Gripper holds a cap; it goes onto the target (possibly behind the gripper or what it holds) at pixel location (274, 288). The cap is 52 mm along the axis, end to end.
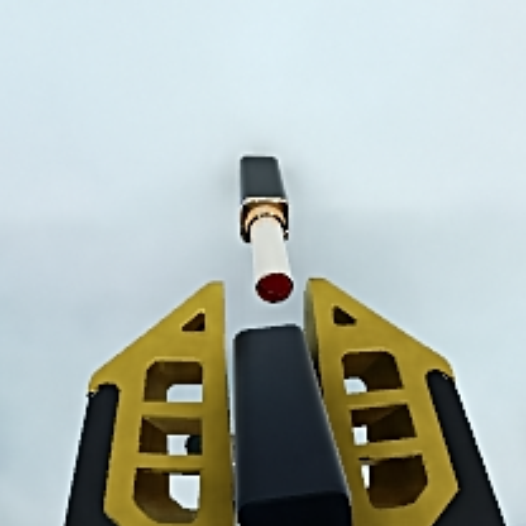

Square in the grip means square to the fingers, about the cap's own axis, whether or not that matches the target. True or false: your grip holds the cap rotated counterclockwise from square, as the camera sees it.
True
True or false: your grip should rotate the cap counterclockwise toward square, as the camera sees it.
False
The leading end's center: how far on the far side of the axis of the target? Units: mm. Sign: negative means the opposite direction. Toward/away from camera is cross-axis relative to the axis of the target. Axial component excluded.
+3.0
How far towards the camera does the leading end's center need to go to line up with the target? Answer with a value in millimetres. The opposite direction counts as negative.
+3.0
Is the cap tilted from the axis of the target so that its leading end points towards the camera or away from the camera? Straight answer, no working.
Away
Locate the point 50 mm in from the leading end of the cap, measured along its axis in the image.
(296, 523)
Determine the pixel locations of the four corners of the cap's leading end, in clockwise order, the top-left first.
(231, 331), (303, 322), (309, 381), (240, 390)
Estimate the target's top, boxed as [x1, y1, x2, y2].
[255, 271, 293, 303]
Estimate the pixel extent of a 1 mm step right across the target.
4.1
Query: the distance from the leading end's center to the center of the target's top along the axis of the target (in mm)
23.4 mm
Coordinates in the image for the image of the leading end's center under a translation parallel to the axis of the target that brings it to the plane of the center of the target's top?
(264, 299)
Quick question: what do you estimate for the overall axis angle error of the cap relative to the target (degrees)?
10 deg
